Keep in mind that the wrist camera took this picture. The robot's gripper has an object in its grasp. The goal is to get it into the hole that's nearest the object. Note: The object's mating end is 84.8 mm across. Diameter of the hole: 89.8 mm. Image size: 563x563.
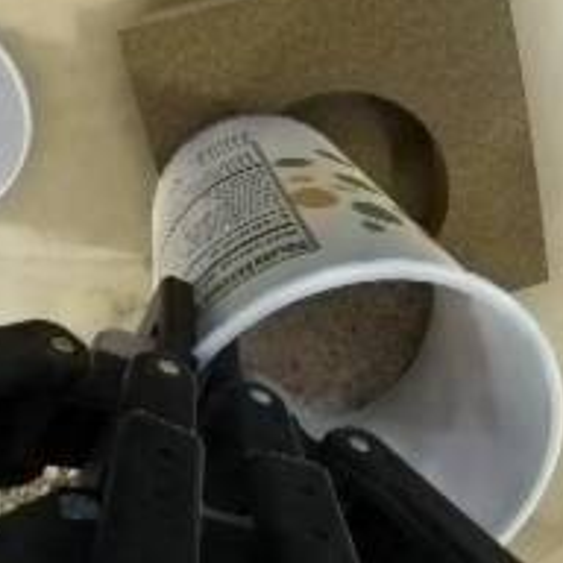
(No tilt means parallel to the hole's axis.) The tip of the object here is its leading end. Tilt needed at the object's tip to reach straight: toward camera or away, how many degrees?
Toward, 5°
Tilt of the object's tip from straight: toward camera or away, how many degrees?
Away, 5°
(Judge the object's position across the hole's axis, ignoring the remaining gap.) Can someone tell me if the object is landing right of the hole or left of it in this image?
It's landing left of it.
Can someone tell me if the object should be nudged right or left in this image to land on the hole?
It should be nudged right.
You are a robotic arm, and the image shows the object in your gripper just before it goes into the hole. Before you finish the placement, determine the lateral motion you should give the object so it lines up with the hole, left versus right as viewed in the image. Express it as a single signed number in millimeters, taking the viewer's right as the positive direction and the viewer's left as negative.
+34.5 mm
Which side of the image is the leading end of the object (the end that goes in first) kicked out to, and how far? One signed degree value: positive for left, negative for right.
8°
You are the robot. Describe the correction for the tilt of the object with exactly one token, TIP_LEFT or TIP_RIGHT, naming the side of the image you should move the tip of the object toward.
TIP_RIGHT
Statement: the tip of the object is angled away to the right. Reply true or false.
false
